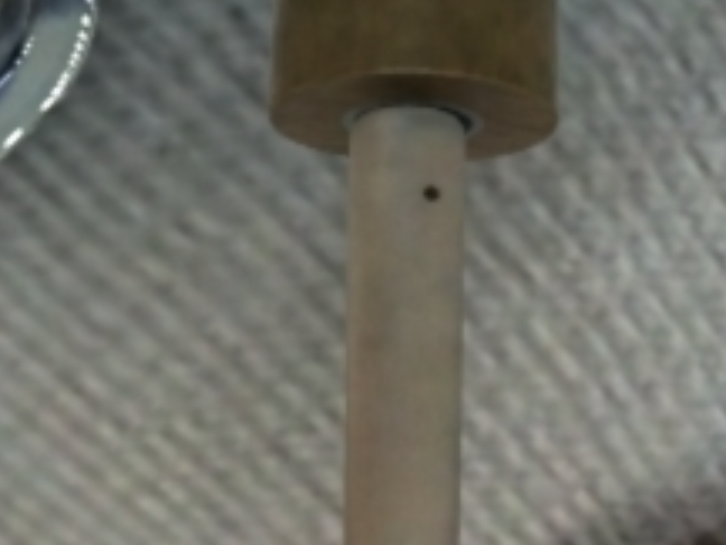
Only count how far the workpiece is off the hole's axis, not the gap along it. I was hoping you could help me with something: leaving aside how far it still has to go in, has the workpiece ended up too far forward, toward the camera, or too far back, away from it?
forward

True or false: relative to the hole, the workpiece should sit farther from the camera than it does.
True

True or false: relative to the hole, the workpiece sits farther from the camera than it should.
False

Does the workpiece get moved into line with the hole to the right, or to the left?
right
